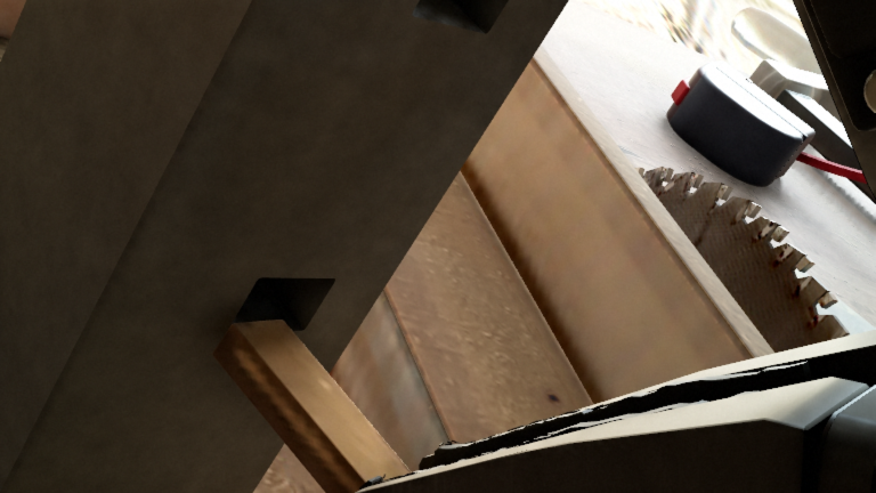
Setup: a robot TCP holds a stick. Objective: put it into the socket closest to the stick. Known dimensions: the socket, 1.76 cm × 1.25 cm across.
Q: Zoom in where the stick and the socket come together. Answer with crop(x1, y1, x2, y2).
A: crop(40, 93, 440, 493)
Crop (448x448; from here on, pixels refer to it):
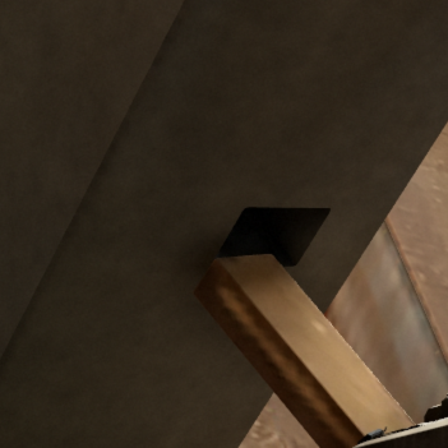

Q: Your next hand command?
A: Tilt the stick's tail end 5 degrees left and 9 degrees towards the camera, pivoting on its leading end. Twist it 3 degrees counterclockwise, as seen from its tail end. Shift the stick 8 mm right and 3 mm away from the camera. Then slide it straight in.

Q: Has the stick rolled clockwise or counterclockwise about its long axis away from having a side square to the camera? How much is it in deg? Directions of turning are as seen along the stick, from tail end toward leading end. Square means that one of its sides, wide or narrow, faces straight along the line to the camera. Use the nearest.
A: Counterclockwise, 35 degrees

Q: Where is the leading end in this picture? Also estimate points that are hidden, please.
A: (230, 270)

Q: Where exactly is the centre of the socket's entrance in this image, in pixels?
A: (271, 237)

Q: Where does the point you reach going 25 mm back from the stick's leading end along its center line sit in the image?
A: (332, 391)

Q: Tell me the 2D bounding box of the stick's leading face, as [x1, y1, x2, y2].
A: [190, 249, 269, 292]

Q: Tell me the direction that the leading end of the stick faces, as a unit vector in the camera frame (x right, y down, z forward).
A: [-0.64, -0.67, 0.38]

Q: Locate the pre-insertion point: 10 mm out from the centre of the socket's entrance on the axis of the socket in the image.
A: (303, 283)

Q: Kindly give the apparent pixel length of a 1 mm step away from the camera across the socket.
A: 3.6

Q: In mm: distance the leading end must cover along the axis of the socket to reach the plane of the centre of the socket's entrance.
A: 3 mm

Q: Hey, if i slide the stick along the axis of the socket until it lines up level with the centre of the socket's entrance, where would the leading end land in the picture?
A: (222, 258)
